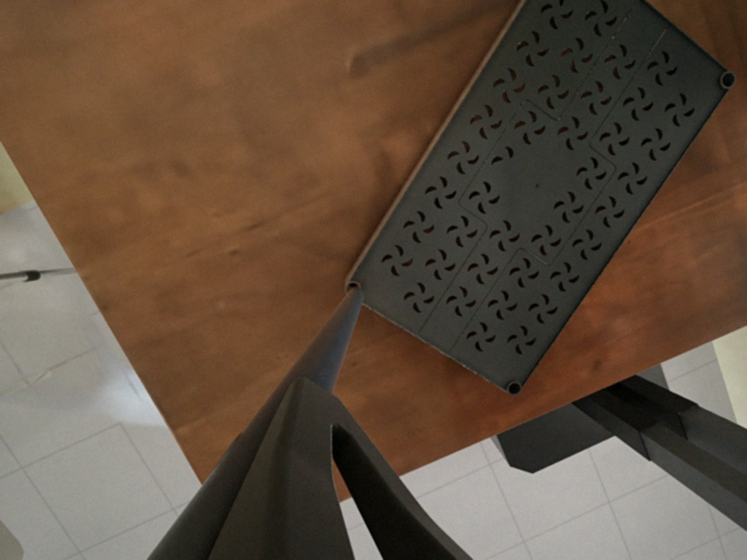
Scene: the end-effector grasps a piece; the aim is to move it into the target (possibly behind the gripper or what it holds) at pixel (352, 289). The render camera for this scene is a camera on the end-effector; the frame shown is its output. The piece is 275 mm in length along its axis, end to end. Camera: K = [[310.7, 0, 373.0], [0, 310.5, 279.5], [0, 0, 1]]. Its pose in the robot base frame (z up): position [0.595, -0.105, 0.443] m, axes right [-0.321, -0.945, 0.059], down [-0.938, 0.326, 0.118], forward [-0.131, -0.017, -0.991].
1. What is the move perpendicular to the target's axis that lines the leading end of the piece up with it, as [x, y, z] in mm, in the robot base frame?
[4.9, 2.4, 0.0]
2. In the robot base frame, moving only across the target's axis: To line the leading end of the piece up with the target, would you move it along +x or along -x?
+x
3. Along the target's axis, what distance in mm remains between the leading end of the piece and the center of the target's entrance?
Can't tell exactly when looking along the axis: probably 3 to 35 mm. A look from the side would help.
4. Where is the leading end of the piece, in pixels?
(356, 294)
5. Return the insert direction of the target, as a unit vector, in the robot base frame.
[0.00, 0.00, -1.00]
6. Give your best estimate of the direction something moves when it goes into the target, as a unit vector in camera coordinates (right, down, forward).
[-0.06, -0.12, 0.99]
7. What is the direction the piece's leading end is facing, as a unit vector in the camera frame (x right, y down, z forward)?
[0.02, -0.09, 1.00]
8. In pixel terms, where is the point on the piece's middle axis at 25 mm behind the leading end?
(354, 298)
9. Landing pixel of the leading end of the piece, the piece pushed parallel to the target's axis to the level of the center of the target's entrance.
(356, 293)
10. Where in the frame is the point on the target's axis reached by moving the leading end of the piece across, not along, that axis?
(352, 290)
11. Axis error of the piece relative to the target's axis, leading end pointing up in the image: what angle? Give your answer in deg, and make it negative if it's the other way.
-1
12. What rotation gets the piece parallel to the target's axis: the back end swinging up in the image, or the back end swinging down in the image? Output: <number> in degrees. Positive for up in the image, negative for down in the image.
-1
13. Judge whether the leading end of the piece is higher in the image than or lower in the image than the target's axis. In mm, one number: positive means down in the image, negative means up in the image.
4
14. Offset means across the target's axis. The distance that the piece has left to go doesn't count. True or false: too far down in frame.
True
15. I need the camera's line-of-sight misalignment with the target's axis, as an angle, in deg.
8
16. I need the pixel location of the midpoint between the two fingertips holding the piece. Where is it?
(288, 417)
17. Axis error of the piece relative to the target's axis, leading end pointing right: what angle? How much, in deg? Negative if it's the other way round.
4
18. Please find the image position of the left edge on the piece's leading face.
(350, 294)
